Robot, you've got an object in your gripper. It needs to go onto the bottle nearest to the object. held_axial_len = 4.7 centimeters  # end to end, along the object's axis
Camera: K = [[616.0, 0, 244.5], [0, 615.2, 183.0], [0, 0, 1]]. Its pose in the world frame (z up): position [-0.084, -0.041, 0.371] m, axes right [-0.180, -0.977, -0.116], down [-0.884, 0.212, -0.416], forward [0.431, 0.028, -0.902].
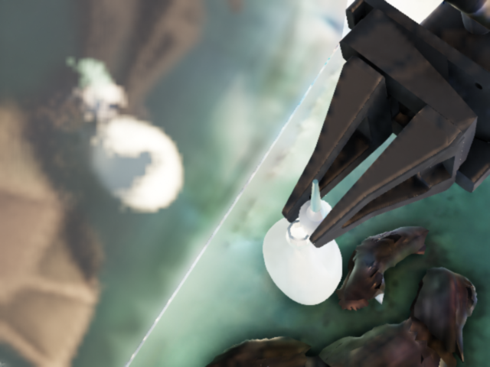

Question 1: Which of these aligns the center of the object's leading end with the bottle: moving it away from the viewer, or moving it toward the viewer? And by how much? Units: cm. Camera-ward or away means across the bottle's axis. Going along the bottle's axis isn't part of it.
Away, 0.1 cm
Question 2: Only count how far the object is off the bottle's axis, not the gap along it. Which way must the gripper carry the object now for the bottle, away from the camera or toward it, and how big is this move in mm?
Away from the camera, 1 mm.
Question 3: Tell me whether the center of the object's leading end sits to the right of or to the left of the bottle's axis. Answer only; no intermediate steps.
Right
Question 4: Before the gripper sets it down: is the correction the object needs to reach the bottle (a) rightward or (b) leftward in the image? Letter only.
b
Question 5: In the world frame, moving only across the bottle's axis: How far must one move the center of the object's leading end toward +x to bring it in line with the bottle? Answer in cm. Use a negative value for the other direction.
0.3
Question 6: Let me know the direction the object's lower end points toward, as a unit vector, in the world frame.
[0.00, 0.00, -1.00]
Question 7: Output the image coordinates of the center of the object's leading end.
[316, 221]
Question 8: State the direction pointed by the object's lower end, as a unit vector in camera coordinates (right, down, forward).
[0.11, 0.41, 0.90]
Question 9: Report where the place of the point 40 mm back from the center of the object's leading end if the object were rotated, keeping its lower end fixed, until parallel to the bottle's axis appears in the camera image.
[315, 188]
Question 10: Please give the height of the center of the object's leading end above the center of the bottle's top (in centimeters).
1.4 cm
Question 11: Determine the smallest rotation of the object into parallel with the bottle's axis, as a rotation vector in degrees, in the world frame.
[0, 0, 0]
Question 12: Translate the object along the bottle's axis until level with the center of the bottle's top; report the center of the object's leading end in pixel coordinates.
[316, 231]
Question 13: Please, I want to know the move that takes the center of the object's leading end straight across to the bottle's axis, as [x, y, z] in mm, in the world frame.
[2.5, 8.4, 0.0]
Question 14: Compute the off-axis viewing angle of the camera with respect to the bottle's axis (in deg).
20 deg
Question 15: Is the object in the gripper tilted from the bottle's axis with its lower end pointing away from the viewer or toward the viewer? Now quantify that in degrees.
0 deg
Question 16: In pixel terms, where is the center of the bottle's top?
[299, 230]
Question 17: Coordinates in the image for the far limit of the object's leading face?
[314, 206]
